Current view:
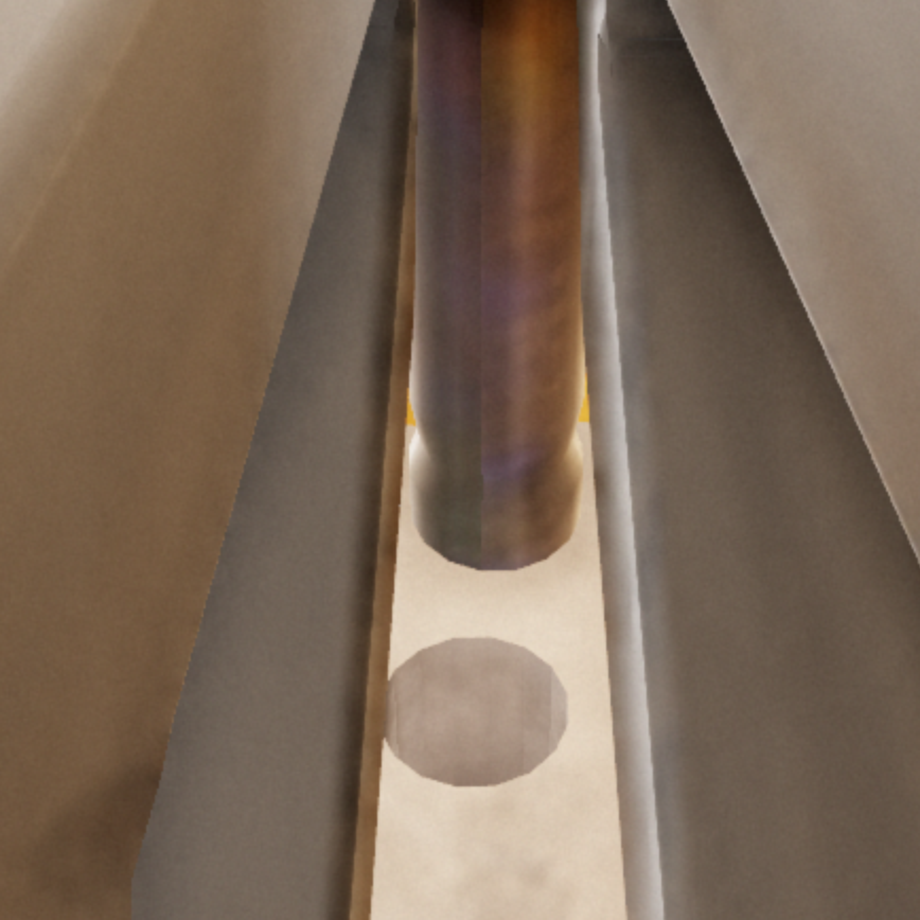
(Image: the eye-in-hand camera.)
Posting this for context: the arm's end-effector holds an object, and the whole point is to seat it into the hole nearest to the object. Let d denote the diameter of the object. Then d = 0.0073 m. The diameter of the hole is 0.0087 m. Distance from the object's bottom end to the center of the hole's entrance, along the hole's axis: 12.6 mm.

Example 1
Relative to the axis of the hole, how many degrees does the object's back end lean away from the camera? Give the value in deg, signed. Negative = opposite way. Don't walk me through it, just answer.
-3

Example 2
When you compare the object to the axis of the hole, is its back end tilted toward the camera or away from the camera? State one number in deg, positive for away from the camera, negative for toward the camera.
-3

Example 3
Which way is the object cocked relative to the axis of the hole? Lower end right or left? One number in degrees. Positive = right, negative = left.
0

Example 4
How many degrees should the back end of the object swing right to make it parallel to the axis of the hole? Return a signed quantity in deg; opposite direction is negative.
0

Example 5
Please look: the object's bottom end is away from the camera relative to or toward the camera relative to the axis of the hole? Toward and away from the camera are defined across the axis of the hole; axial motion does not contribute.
away

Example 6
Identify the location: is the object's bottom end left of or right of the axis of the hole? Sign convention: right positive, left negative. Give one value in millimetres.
+1.0

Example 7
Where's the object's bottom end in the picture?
(495, 513)

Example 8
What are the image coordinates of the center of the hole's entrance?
(474, 710)

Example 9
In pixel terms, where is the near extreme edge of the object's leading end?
(496, 582)

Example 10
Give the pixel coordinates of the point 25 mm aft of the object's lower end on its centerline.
(497, 78)

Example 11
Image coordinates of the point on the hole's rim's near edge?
(474, 788)

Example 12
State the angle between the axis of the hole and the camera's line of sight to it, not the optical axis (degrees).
37 deg

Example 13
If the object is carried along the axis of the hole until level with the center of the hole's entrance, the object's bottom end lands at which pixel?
(496, 692)

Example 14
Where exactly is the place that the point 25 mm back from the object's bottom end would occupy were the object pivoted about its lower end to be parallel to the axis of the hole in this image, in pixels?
(495, 53)

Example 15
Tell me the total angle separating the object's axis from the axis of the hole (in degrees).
3 deg
